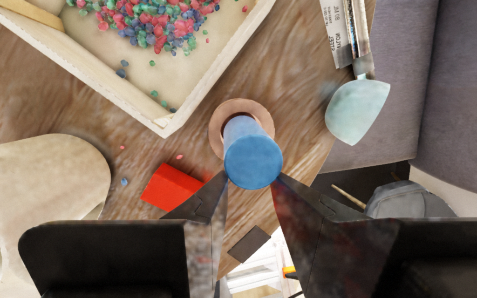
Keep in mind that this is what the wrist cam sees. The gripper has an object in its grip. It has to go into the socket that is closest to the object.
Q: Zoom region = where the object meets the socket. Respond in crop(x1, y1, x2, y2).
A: crop(210, 90, 310, 190)
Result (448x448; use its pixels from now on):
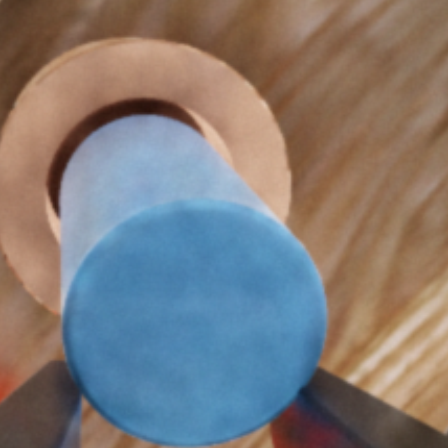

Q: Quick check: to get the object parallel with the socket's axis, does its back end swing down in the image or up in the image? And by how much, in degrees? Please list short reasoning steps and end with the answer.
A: Leading end at (144, 198)
50 mm back along its center line: (185, 297)
If it were straight, that would be at (190, 275)
The difference has a component of 22.4 px down in the image
At about 7.99 px/mm, that's 22.4 / 7.99 = 2.8 mm
Its back end leans asin(2.8 / 50) = 3° that way, so its leading end points up in the image
Answer: up, 3 degrees

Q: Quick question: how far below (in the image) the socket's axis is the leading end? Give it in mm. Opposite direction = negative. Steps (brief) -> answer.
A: Leading end at (144, 198), socket at (142, 195)
Gap along the axis ≈ 4.4 mm
Pushed straight in, it lands at (141, 193)
Its miss has a component of 2.2 px up in the image
Scale that way ≈ 5.44 px/mm
Offset = 2.2 / 5.44 = 0.4 mm
Answer: -0.4

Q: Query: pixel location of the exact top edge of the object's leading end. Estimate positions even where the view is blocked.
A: (145, 113)

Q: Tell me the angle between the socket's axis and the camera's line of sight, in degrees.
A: 12 degrees

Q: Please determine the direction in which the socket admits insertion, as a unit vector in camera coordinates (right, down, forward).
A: [-0.09, -0.26, 0.96]

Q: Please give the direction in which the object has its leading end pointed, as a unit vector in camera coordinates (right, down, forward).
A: [-0.08, -0.31, 0.95]

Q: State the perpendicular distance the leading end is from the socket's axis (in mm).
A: 0.4 mm
